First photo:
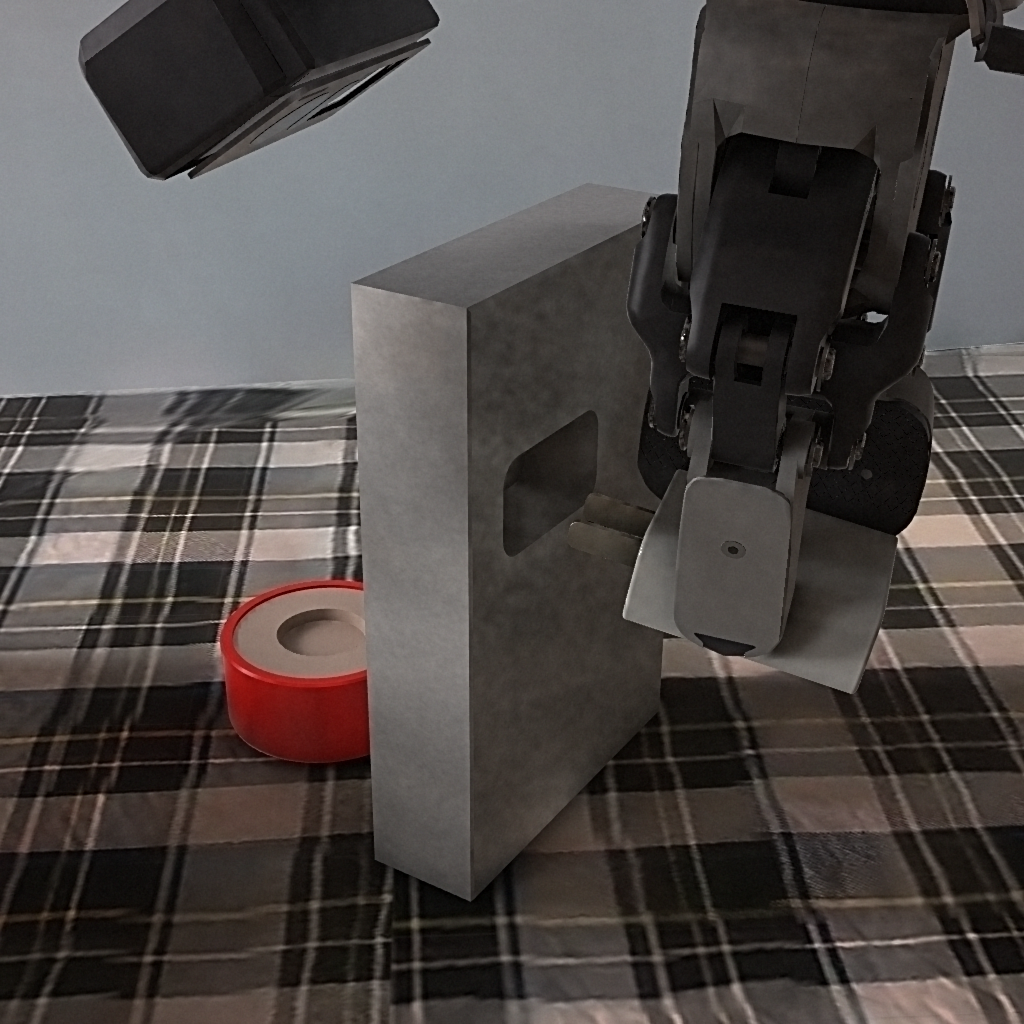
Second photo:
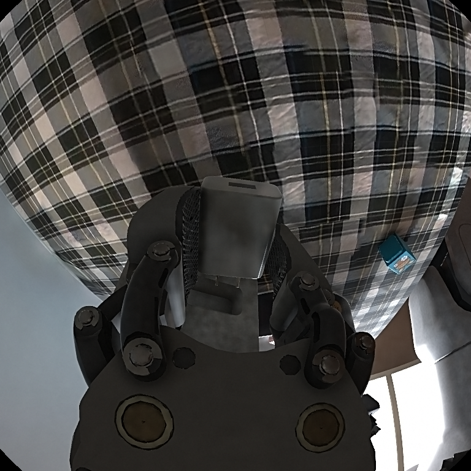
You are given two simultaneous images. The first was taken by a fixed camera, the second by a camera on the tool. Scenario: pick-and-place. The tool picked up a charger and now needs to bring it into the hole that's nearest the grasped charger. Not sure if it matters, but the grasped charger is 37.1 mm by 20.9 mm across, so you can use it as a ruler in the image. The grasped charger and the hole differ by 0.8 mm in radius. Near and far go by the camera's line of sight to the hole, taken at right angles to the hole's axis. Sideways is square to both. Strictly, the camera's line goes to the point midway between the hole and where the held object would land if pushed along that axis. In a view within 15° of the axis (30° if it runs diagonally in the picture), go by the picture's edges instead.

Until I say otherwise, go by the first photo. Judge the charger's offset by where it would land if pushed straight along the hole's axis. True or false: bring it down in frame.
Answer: False
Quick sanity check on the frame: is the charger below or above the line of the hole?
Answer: Below
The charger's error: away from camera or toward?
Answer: Toward the camera.
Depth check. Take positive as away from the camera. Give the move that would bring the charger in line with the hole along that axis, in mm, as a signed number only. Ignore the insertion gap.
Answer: +2
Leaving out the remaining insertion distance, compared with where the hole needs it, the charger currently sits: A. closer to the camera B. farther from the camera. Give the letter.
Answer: A
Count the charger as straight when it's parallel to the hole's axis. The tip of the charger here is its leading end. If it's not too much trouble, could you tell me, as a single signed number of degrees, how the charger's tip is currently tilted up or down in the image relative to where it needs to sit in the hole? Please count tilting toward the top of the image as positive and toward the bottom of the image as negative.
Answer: +2°
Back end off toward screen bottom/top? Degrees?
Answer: Toward screen bottom, 2°
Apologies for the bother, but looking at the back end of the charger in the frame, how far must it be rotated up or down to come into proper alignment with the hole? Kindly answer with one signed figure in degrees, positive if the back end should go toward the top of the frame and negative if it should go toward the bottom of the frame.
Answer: +2°
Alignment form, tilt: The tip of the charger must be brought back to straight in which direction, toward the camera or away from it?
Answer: The tip must be brought back 19° away from the camera.
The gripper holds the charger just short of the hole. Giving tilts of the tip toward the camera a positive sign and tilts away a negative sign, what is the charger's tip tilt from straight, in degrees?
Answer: +19°
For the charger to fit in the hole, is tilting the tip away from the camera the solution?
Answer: Yes
